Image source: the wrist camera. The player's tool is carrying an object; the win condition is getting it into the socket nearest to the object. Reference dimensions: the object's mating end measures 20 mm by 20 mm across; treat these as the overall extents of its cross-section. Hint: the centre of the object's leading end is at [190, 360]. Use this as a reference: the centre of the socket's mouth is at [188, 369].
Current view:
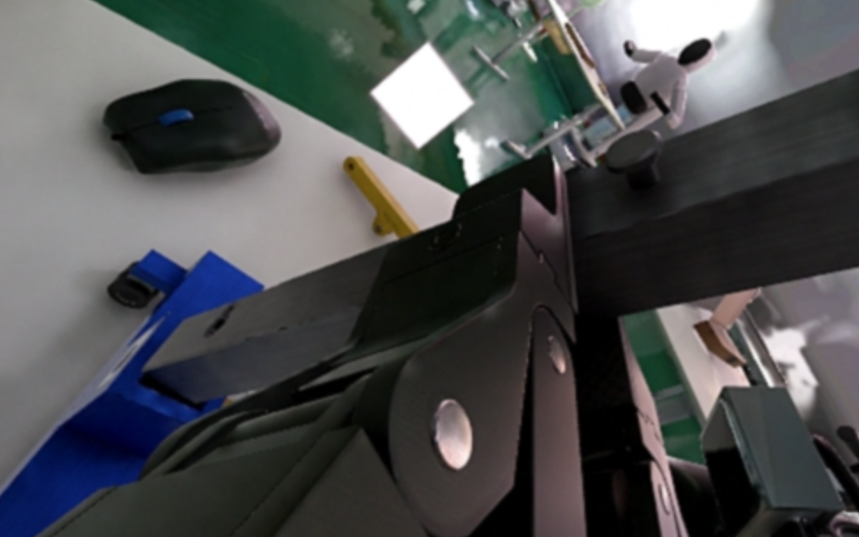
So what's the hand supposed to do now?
Tilt the object's tail end 8° to the left and 7° toward the top of the picture, pivoting on its leading end. Move the object 3.6 mm to the right and 2.5 mm toward the top of the picture. Then guide it straight in.
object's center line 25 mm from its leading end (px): [234, 347]
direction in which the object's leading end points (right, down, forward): [-0.85, 0.27, 0.44]
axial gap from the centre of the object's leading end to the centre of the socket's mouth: 11.3 mm
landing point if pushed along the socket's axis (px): [174, 371]
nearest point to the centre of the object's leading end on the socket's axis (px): [204, 358]
